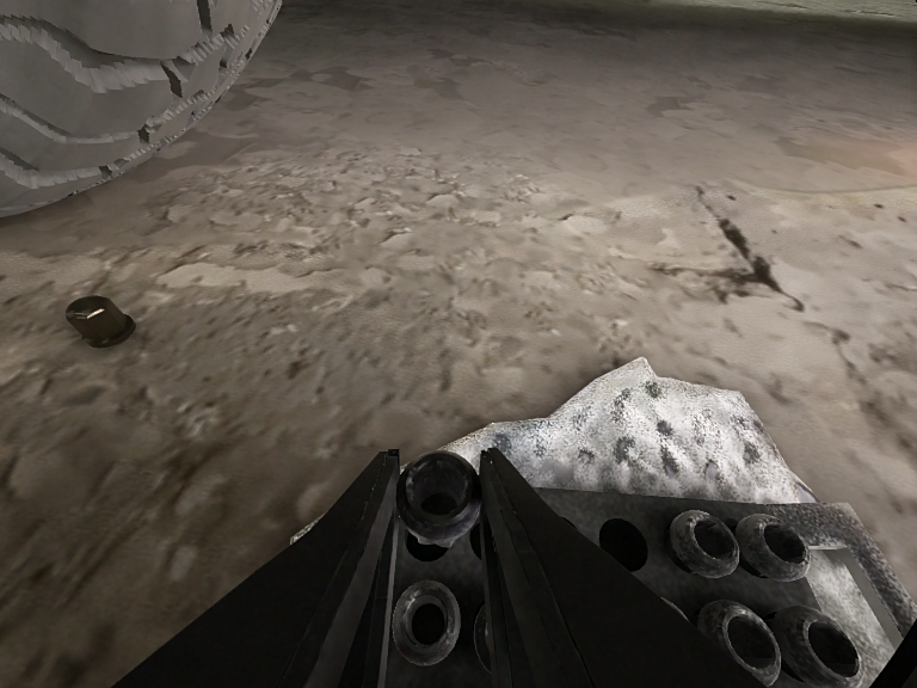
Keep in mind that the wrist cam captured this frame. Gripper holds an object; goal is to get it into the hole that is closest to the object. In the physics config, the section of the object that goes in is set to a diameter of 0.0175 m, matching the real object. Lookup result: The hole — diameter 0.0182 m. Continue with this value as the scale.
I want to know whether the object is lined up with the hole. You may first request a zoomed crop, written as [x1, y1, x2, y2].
[360, 450, 530, 620]
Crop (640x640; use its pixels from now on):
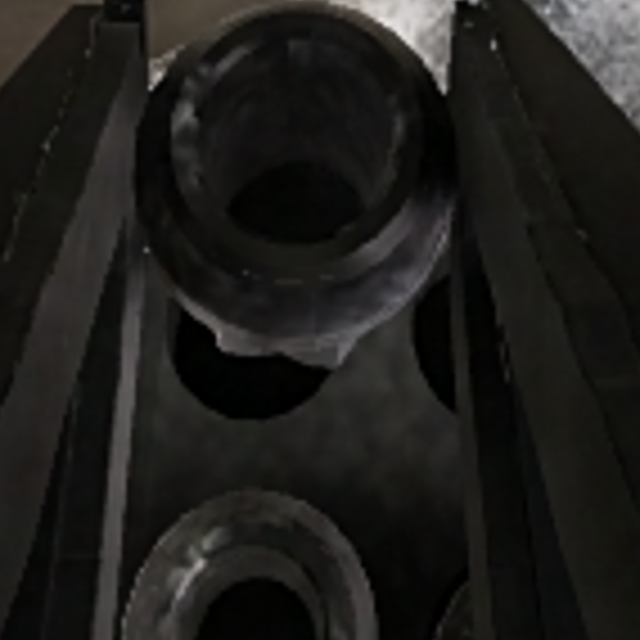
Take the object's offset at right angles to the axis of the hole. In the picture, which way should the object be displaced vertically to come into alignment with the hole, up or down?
Up
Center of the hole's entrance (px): (255, 317)
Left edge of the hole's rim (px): (165, 316)
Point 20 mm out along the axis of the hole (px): (252, 263)
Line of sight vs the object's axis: 14 degrees
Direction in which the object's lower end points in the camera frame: [-0.05, 0.64, 0.76]
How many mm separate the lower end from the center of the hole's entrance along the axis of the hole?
Can't tell exactly when looking along the axis: probably 30 to 47 mm. A look from the side would help.
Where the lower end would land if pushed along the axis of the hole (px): (292, 364)
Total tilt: 0 degrees
